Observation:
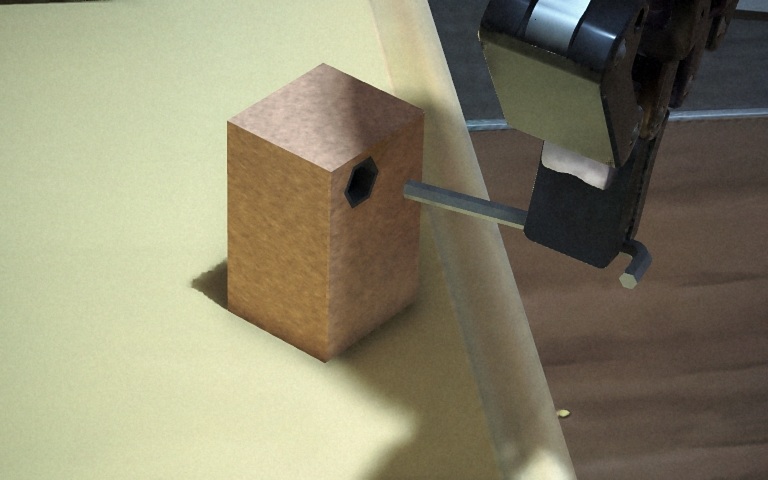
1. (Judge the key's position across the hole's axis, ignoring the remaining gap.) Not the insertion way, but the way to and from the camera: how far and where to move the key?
2.6 mm farther from the camera

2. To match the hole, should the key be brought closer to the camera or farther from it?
Farther

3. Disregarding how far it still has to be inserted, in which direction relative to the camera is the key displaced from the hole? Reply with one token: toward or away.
toward

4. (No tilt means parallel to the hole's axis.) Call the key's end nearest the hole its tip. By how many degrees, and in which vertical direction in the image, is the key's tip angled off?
10° down

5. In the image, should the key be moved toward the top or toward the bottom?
Bottom

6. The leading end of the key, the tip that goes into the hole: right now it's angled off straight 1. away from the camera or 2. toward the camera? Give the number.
2

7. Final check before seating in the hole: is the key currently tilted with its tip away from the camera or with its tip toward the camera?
It is tilted with its tip 10° toward the camera.

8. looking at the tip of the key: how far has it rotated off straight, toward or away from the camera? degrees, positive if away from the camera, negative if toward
-10°
